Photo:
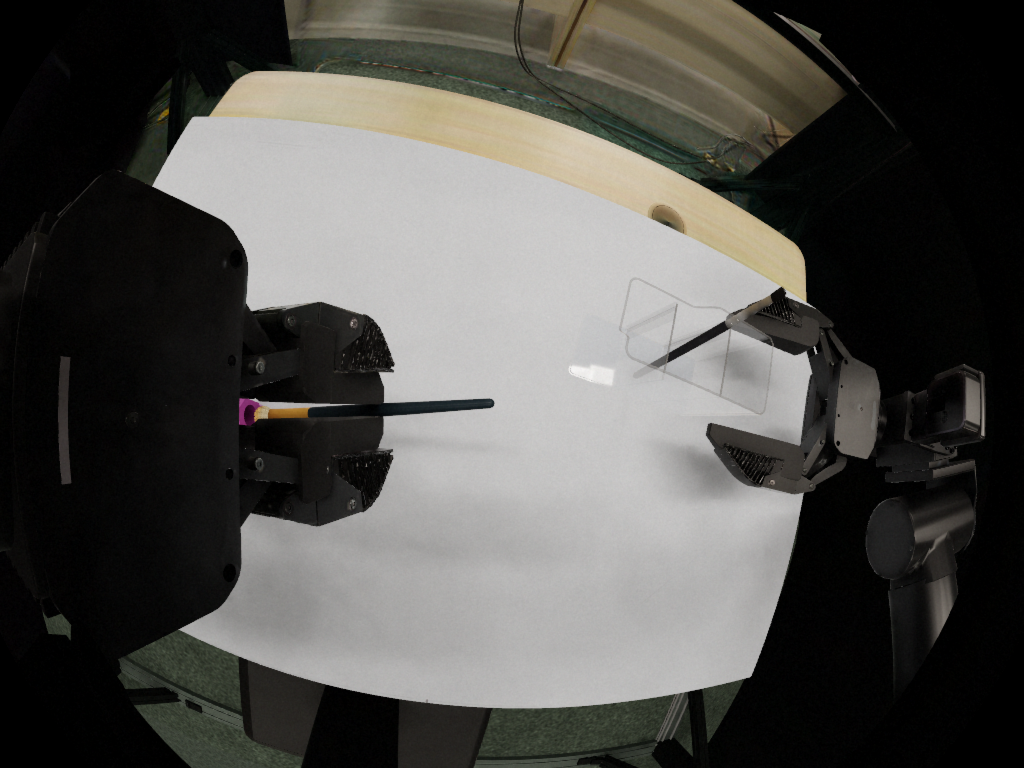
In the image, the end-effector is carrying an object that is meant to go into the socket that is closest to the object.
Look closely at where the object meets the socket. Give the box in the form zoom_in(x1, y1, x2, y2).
zoom_in(210, 360, 310, 460)
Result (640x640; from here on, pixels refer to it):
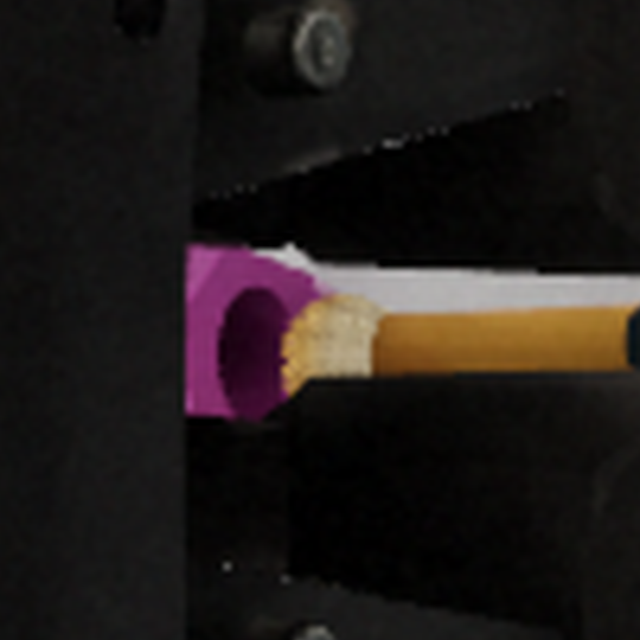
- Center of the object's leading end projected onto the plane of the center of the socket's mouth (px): x=283, y=359
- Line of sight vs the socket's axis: 38.4°
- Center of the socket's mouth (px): x=257, y=356

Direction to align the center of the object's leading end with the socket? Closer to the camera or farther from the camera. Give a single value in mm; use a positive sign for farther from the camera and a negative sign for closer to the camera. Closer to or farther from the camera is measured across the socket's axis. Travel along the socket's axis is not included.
-3.6

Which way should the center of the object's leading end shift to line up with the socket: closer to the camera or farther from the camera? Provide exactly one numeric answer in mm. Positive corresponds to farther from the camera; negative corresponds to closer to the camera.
-3.6
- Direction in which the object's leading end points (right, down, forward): [-0.97, 0.07, 0.22]
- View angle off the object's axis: 39.7°
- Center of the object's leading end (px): x=297, y=358
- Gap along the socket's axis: 2.3 mm
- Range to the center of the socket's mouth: 27.1 cm

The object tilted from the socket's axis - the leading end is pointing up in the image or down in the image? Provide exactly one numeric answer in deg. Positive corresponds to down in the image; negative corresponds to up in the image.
-0.2
